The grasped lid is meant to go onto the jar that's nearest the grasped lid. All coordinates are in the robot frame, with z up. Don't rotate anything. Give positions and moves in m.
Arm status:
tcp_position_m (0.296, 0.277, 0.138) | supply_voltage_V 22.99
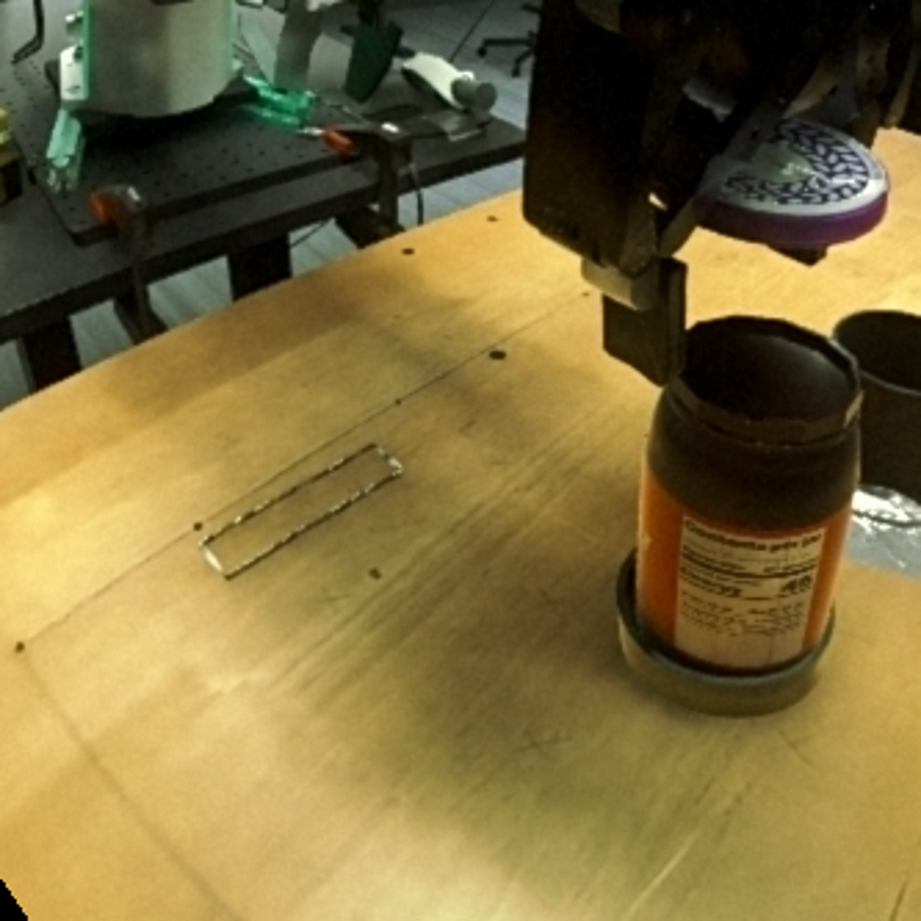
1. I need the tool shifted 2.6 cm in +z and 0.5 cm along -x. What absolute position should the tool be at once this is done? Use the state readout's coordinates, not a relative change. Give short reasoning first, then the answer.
Now at (0.296, 0.277, 0.138)
Move by (-0.005, 0.000, 0.026)
x: 0.296 - 0.005 = 0.291
y: 0.277 + 0.000 = 0.277
z: 0.138 + 0.026 = 0.164
Final answer: (0.291, 0.277, 0.164)
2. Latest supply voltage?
22.99 V
